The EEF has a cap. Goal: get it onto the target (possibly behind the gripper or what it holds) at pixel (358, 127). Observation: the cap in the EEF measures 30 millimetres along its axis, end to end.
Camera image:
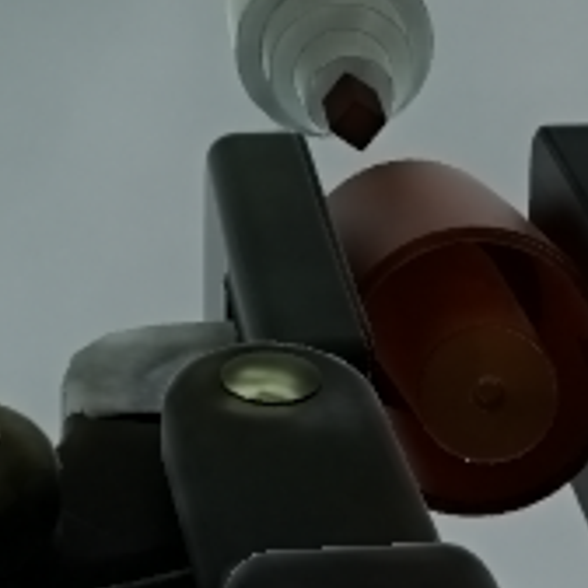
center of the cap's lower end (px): (410, 273)
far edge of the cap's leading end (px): (447, 382)
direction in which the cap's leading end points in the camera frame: [-0.01, -0.04, 1.00]
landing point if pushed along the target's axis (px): (391, 213)
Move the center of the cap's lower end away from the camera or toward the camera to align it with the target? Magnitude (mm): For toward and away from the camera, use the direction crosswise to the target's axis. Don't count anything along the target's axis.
toward, 8 mm
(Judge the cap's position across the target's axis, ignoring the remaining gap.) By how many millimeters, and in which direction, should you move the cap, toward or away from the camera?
8 mm toward the camera
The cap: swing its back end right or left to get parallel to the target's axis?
left
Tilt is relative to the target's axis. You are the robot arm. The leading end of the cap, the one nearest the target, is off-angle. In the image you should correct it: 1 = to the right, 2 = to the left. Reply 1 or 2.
1
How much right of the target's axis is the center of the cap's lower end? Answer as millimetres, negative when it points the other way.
0
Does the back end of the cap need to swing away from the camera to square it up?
Yes
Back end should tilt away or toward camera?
away
